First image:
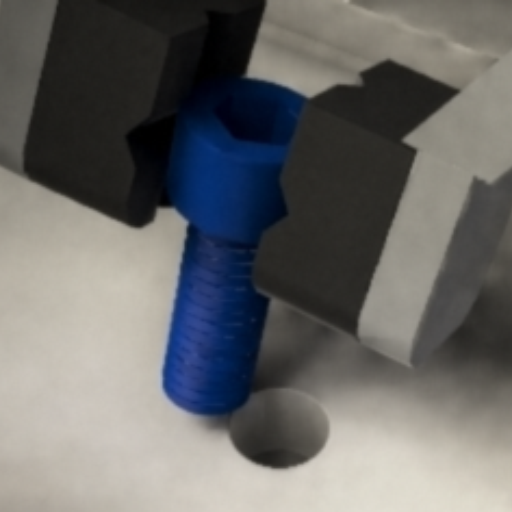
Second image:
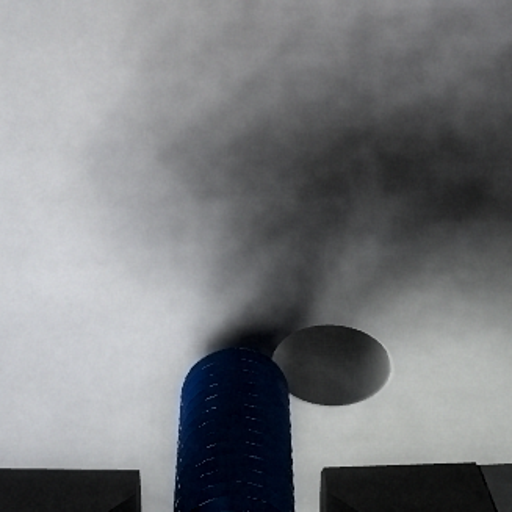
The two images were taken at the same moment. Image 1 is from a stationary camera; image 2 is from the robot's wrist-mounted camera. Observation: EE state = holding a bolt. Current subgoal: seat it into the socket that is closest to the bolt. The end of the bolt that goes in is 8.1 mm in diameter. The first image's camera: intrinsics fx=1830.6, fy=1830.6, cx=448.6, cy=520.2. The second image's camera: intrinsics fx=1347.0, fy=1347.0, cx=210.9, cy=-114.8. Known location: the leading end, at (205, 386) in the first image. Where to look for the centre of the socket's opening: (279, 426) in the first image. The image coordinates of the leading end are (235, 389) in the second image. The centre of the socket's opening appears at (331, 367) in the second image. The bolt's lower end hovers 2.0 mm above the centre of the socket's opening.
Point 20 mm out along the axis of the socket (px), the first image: (280, 276)
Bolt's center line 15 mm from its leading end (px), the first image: (232, 251)
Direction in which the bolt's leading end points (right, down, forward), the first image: [-0.24, 0.71, 0.66]
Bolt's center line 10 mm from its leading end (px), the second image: (234, 482)
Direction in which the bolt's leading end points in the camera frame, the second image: [0.02, -0.28, 0.96]
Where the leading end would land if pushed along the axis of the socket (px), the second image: (236, 368)
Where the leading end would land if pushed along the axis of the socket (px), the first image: (206, 400)
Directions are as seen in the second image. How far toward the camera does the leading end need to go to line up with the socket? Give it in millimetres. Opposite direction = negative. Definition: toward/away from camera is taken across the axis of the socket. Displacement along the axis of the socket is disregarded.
1
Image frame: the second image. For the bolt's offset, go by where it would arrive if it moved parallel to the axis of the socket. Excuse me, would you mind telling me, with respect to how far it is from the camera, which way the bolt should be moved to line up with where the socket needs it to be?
Nearer the camera
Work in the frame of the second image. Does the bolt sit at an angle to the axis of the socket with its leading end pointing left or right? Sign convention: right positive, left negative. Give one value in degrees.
-3
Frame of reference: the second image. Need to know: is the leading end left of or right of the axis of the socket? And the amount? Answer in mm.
7 mm left
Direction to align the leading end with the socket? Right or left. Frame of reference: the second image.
Right
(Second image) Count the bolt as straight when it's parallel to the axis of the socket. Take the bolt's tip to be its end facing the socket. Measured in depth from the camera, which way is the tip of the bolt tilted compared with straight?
Away from the camera
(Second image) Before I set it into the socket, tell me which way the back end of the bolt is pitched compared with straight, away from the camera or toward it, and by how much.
Toward the camera by 15°
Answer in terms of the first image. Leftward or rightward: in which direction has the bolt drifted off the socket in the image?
Leftward
